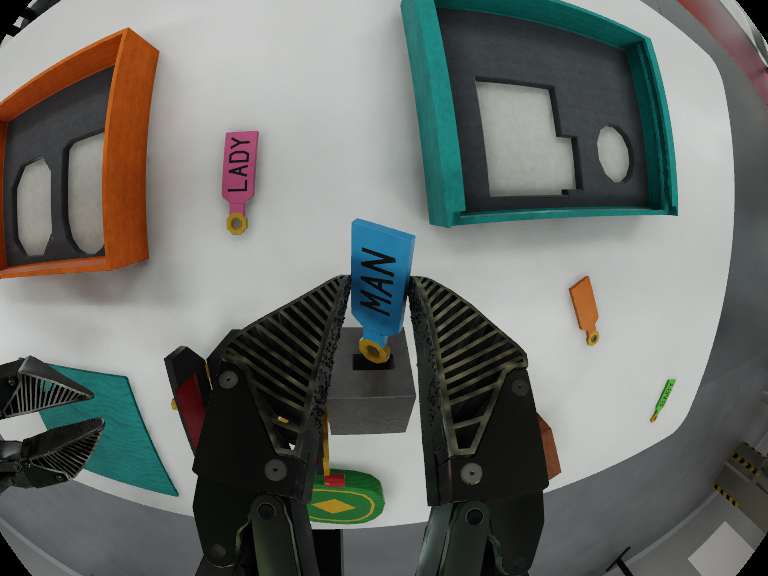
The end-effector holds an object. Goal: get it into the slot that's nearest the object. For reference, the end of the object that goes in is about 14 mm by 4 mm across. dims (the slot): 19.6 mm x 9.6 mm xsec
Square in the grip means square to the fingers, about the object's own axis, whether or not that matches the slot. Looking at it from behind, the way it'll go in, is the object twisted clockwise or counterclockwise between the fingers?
clockwise

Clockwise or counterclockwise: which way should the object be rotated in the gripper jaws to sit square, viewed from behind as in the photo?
Counterclockwise

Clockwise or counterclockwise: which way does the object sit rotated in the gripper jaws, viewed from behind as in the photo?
Clockwise

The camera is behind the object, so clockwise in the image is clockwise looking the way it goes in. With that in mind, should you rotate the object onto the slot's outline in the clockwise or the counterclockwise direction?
Rotate it in the counterclockwise direction.
